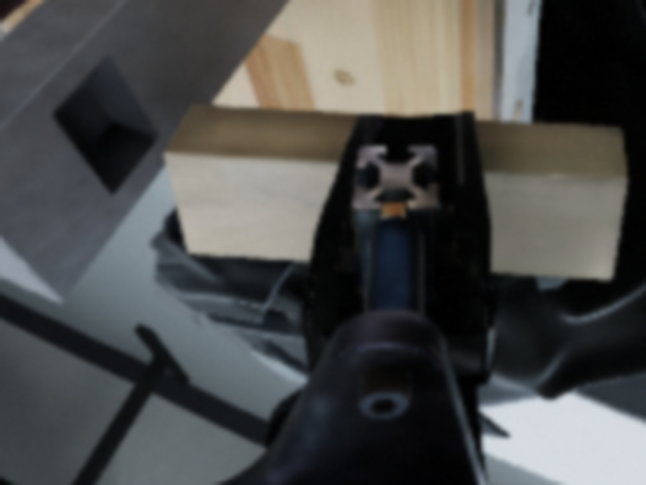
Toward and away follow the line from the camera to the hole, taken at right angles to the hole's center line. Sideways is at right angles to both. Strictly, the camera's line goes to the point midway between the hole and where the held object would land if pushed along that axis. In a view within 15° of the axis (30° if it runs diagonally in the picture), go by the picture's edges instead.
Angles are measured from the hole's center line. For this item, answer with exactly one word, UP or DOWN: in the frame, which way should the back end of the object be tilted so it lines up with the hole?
DOWN
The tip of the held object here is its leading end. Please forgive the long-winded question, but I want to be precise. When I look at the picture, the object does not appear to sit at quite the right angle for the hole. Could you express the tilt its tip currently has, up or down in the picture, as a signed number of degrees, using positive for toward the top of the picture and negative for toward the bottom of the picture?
-13°
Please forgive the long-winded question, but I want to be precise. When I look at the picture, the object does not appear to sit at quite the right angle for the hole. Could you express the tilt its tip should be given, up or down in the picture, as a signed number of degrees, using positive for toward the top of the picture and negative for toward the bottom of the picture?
+13°
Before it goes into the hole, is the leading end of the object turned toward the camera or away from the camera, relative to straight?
toward
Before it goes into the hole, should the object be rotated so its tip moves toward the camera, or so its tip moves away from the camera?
It should be rotated so its tip moves away from the camera.
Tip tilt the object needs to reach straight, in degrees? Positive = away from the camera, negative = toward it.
+11°
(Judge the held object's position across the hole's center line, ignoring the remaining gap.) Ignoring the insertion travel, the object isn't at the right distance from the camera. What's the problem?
It's too far from the camera.
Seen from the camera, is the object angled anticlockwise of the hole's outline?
No
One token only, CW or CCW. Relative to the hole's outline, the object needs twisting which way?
CCW
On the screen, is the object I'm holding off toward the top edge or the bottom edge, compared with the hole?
bottom
